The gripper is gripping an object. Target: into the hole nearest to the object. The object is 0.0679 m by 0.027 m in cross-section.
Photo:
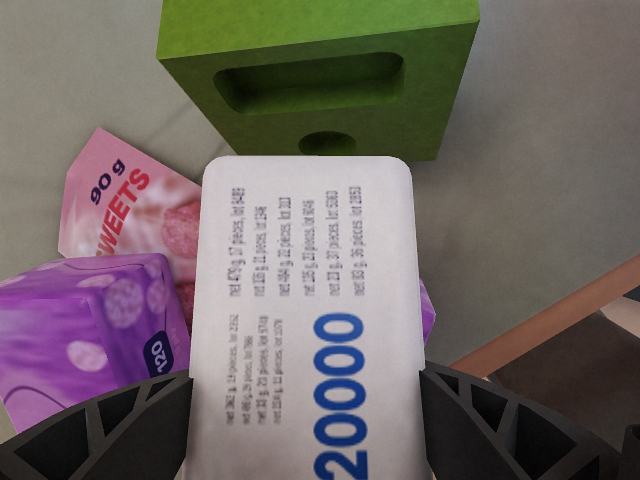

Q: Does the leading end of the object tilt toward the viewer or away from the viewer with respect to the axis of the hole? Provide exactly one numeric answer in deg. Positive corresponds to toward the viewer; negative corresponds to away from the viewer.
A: 0
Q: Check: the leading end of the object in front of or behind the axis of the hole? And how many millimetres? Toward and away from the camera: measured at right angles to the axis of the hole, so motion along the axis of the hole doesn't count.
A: 3.8 mm in front
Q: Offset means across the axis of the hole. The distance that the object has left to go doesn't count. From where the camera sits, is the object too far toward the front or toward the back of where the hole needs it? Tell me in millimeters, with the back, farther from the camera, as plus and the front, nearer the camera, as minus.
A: -3.8 mm
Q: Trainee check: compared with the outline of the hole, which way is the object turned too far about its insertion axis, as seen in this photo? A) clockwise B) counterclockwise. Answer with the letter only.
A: A
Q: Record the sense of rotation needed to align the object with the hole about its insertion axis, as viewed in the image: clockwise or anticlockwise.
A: anticlockwise
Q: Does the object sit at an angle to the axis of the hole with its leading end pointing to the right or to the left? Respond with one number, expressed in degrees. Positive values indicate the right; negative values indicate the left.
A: -1
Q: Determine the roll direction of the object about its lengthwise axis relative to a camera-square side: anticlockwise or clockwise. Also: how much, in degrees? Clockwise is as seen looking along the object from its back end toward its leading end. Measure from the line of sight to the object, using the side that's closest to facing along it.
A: 0°
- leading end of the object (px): [308, 165]
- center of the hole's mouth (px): [309, 87]
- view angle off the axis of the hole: 54°
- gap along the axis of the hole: 33.5 mm
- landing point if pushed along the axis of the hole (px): [309, 81]
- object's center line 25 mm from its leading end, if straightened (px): [307, 235]
